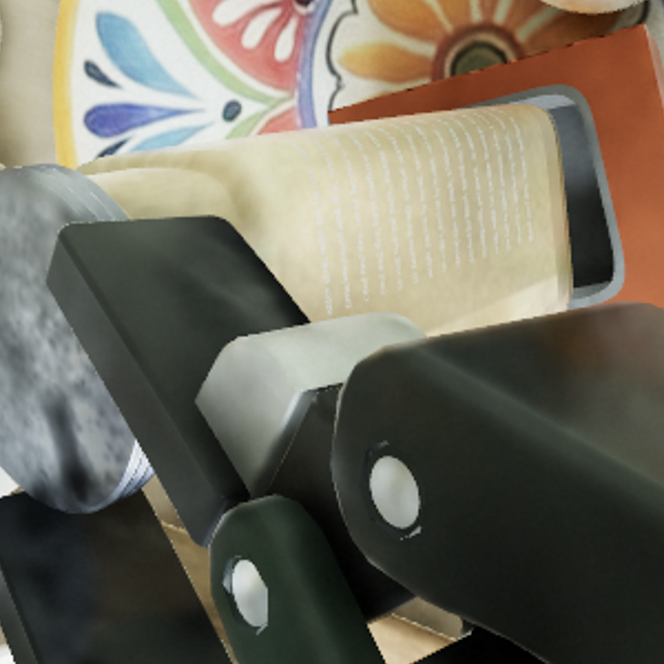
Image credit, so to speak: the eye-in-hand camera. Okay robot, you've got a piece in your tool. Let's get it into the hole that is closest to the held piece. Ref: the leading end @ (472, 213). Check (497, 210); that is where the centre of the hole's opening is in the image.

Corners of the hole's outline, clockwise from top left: (383, 135), (576, 86), (622, 292), (423, 324)
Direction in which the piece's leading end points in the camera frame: [0.65, -0.14, 0.75]
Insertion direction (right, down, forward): [0.42, -0.03, 0.91]
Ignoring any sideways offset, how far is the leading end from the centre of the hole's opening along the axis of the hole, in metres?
Can't tell exactly from nearly end-on: probably 0.0160 to 0.0380 m. A look from the side would help.
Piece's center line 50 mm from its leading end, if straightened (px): (390, 225)
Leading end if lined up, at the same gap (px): (474, 213)
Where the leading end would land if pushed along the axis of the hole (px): (495, 210)
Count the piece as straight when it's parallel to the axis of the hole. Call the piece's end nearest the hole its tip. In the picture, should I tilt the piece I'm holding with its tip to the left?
Yes
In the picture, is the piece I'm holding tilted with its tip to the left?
No
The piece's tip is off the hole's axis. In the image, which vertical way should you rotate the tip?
Down
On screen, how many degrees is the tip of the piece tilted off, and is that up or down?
7°, up
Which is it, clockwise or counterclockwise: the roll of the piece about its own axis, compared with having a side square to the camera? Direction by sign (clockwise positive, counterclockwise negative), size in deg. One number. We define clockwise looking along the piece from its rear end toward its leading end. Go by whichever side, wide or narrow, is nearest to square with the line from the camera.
13
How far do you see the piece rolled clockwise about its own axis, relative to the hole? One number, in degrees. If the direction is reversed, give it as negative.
9
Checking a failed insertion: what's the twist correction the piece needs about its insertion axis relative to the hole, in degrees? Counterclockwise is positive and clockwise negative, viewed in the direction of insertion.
9°
